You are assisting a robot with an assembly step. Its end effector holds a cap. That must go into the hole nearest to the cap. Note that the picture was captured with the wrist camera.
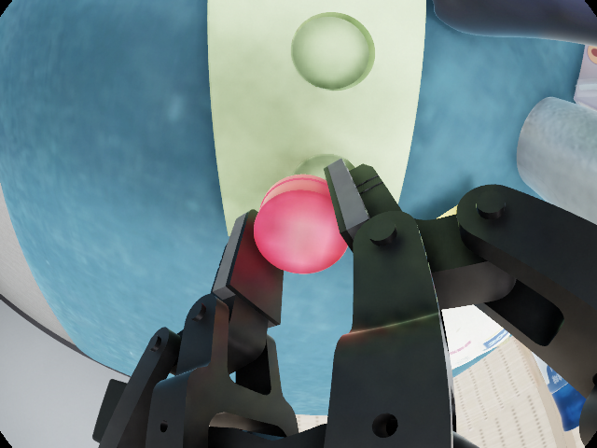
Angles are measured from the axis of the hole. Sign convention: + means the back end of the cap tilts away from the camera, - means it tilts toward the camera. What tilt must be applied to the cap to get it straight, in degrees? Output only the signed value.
+6

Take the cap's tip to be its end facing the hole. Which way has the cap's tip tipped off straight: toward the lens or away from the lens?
Away from the lens, by 6°.

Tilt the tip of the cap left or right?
Left

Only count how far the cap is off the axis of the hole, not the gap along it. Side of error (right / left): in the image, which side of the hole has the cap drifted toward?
Left

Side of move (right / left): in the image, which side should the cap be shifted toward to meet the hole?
Right

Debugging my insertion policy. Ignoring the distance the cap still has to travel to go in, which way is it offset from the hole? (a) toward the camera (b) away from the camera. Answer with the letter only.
a
